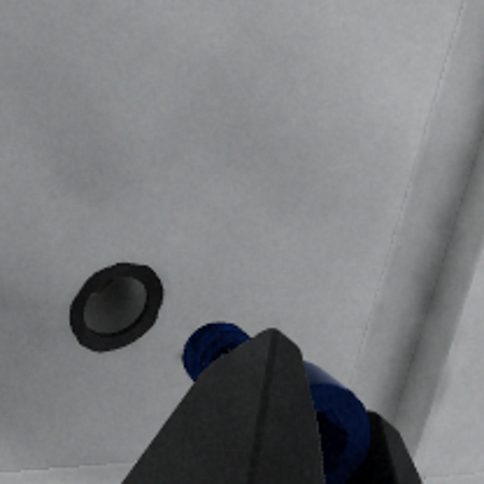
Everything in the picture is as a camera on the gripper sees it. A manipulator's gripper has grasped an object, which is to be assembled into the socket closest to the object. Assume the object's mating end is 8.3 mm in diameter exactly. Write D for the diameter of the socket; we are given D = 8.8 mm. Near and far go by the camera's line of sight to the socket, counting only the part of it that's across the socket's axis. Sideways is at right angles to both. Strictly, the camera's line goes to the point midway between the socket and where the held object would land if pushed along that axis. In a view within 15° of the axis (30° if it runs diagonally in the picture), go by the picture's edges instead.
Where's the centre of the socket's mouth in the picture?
[116, 307]
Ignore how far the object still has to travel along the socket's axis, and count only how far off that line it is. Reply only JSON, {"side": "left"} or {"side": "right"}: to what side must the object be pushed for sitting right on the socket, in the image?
{"side": "left"}
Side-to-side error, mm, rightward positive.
6 mm
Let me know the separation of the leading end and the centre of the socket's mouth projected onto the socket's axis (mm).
18 mm
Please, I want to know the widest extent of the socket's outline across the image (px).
70 px
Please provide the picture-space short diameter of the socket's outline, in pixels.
54 px
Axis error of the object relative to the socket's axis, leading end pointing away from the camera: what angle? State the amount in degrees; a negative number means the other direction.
14
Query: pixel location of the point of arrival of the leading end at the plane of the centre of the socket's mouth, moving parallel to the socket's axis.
[154, 276]
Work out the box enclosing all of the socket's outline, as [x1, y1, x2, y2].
[83, 277, 148, 337]
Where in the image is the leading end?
[215, 353]
